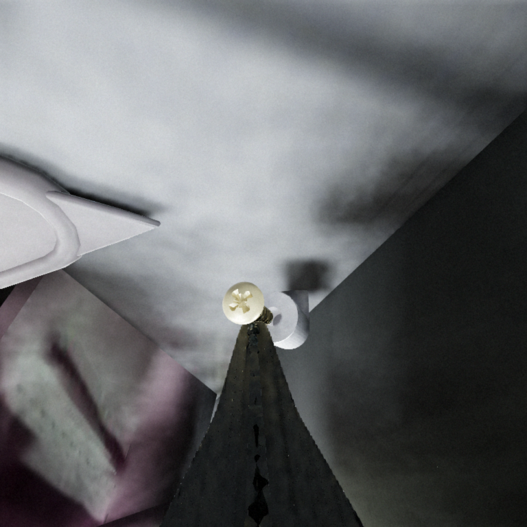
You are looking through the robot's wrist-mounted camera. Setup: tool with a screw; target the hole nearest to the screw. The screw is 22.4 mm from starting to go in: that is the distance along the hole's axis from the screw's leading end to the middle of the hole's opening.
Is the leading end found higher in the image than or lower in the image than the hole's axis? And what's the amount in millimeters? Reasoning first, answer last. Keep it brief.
Leading end at x=264, y=317, hole at x=272, y=316
Gap along the axis ≈ 22.4 mm
Pushed straight in, it lands at x=279, y=325
Its miss has a component of 9.9 px down in the image
Scale that way ≈ 2.36 px/mm
Offset = 9.9 / 2.36 = 4.2 mm
Answer: Lower, 4.2 mm
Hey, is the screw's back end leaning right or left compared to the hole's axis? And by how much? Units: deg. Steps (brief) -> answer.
Leading end at x=264, y=317
20 mm back along its center line: x=248, y=306
If it were straight, that would be at x=246, y=305
The difference has a component of 1.5 px right
At about 3.22 px/mm, that's 1.5 / 3.22 = 0.5 mm
Its back end leans asin(0.5 / 20) = 1° that way, so its leading end points left
Answer: Right, 1°
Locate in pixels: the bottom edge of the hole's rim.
x=272, y=325
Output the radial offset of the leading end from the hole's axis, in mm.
5.0 mm
